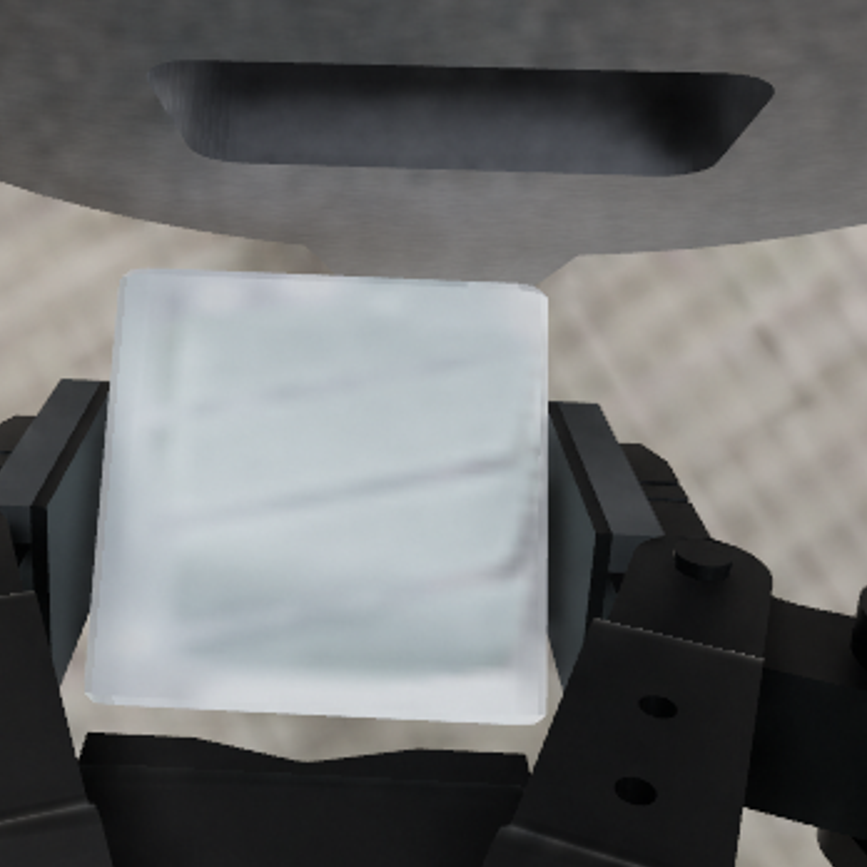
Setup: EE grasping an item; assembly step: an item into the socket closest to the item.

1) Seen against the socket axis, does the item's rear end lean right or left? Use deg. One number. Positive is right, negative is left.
1

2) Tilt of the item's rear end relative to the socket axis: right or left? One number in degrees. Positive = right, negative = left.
1

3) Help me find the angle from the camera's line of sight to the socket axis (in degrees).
72

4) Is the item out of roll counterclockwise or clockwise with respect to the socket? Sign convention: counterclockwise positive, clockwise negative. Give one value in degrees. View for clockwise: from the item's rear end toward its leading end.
-4

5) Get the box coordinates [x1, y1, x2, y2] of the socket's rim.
[133, 58, 791, 177]

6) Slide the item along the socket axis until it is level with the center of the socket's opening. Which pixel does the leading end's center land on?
(338, 208)

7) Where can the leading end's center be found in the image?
(333, 297)

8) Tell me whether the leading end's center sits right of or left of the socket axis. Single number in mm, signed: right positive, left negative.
-12.2

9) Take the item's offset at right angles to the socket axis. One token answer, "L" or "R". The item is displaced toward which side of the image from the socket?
L

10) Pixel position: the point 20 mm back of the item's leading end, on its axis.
(326, 454)

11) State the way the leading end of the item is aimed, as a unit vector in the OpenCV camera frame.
[0.05, -0.97, 0.23]

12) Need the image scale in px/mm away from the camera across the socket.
3.2

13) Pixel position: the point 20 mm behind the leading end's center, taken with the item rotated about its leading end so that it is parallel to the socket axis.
(325, 454)

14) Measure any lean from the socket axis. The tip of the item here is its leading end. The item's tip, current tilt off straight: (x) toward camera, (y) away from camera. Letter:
y

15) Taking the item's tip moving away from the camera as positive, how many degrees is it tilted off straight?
3°

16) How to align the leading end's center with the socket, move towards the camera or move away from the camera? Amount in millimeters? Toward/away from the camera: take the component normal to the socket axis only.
36.4 mm towards

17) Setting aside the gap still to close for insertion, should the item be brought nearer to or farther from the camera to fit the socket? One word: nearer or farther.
nearer

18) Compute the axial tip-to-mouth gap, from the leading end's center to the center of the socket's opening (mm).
11.9
